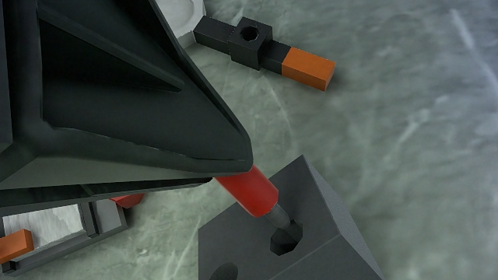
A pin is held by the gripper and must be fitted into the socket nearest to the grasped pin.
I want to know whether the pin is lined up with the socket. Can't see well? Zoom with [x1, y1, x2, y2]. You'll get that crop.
[200, 140, 340, 280]
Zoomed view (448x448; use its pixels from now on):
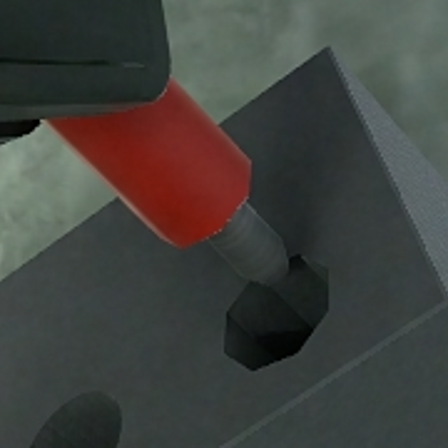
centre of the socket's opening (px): (275, 311)
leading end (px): (276, 272)
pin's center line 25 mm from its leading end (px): (137, 130)
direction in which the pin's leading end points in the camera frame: [0.62, 0.68, 0.40]
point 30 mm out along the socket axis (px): (105, 143)
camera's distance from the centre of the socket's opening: 14.7 cm
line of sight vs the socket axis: 52°
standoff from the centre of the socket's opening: 2 mm
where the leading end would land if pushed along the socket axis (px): (286, 282)
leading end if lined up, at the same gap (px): (265, 300)
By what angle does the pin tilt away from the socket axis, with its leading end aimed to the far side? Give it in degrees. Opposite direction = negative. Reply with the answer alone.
-1
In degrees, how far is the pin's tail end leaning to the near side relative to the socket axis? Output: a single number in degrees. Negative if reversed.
-1
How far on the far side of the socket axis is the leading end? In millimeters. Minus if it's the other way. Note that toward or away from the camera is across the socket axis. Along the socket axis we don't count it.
2
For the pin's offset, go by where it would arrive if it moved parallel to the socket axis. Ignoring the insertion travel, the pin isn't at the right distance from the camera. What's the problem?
It's too far from the camera.
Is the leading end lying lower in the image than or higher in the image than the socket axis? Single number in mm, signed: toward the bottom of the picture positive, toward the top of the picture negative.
-3
